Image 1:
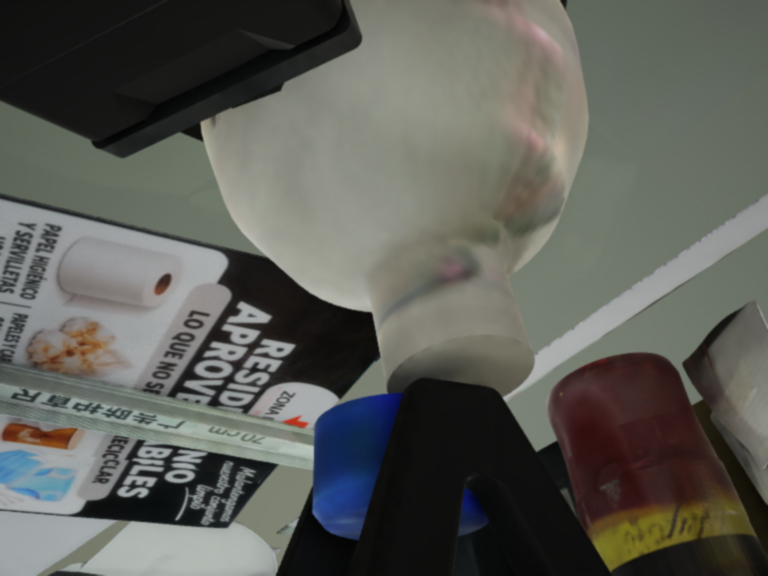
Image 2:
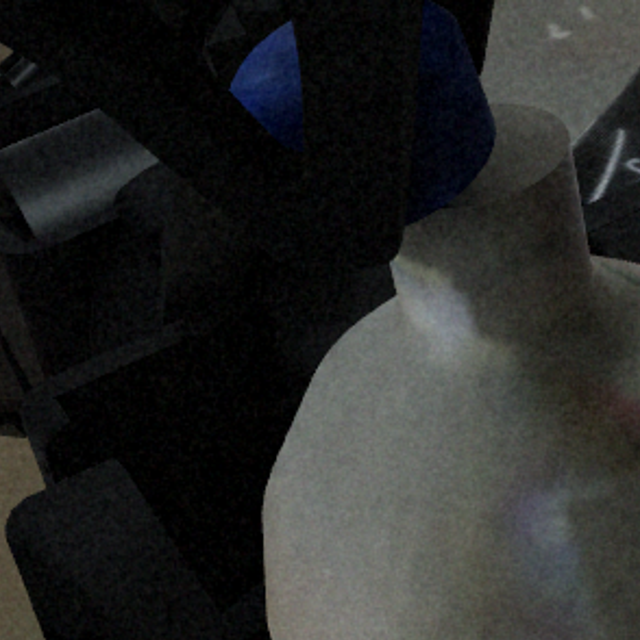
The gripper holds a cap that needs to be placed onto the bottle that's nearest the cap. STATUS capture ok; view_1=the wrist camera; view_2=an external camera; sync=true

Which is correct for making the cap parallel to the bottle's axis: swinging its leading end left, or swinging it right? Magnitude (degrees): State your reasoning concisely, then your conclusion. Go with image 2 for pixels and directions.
Leading end at (378, 162)
10 mm back along its center line: (350, 94)
If it were straight, that would be at (361, 87)
The difference has a component of 12.3 px left
At about 8.83 px/mm, that's 12.3 / 8.83 = 1.4 mm
Its back end leans asin(1.4 / 10) = 8° that way, so its leading end points right
Answer: 8° left
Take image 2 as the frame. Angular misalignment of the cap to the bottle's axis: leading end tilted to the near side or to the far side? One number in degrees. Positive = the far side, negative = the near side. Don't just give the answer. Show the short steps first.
Leading end at (378, 162)
10 mm back along its center line: (350, 94)
If it were straight, that would be at (361, 87)
The difference has a component of 4.0 px to the near side
At about 3.97 px/mm, that's 4.0 / 3.97 = 1.0 mm
Its back end leans asin(1.0 / 10) = 6° that way, so its leading end points to the far side
Answer: 6
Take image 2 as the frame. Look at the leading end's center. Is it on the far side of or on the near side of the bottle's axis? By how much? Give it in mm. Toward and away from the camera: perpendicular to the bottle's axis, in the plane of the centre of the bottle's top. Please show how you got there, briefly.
Image 2: leading end at (378, 162), bottle at (468, 154)
Image 1: leading end at (402, 427), bottle at (461, 377)
Let g be the gap along the axis, d the offset away from image 2's camera, and s the offset to the right in image 2
s ≈ -10.4 mm
In image 2 it looks 1.2 mm out along the axis: 0.87 g + 0.48 d + 0.01 s = 1.2
In image 1 it looks 5.5 mm out along the axis: 0.88 g - 0.47 d + 0.09 s = 5.5
Solving: g = 4.5 mm, d = -5.4 mm
Answer: 5.4 mm to the near side
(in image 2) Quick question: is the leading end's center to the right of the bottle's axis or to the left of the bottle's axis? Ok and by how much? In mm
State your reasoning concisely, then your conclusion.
Leading end at (378, 162), bottle at (468, 154)
Gap along the axis ≈ 4.5 mm
Pushed straight on, it lands at (386, 194)
Its miss has a component of 88.6 px left
Scale that way ≈ 8.5 px/mm
Offset = 88.6 / 8.5 = 10.4 mm
Answer: 10.4 mm left
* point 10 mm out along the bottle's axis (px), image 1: (475, 433)
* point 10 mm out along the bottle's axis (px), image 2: (453, 80)
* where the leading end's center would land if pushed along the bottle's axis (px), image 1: (397, 403)
